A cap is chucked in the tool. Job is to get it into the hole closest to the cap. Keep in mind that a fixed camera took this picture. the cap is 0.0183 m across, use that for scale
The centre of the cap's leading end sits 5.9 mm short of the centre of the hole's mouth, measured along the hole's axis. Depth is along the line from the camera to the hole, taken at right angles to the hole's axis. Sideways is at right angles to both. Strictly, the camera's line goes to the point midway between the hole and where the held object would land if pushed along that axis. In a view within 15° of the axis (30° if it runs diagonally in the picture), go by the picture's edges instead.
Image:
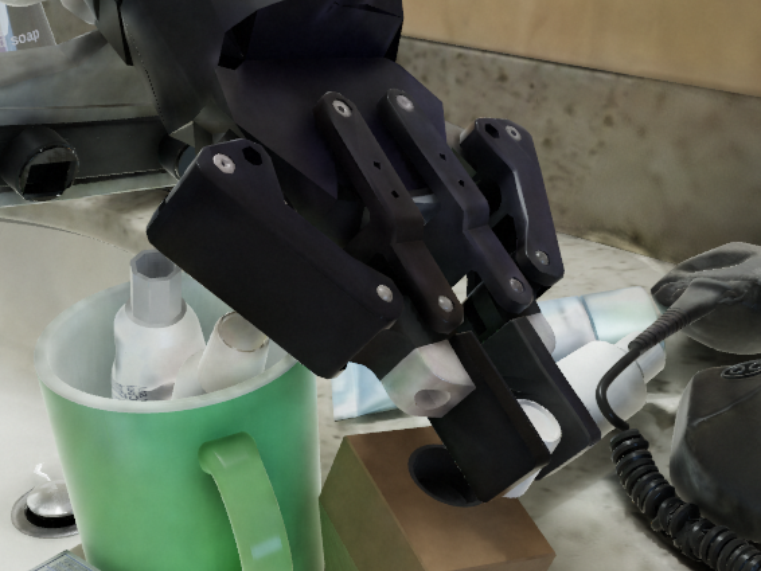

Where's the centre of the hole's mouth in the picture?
(449, 474)
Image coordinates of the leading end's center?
(495, 471)
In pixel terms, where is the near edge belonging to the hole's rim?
(437, 497)
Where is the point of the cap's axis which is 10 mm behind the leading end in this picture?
(515, 445)
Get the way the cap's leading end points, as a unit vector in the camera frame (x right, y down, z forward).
[-0.41, 0.70, 0.58]
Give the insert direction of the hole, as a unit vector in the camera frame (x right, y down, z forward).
[-0.27, 0.75, 0.61]
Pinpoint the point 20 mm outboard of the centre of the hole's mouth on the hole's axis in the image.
(477, 418)
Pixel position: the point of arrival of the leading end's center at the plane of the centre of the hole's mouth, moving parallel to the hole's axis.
(486, 487)
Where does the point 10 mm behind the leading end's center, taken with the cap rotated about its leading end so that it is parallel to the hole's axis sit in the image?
(509, 443)
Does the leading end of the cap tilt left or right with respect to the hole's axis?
Left
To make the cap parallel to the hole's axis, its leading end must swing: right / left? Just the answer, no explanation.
Right
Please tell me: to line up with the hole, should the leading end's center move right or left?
Left
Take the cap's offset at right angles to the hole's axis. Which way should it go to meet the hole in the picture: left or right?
Left
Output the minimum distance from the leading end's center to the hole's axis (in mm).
10
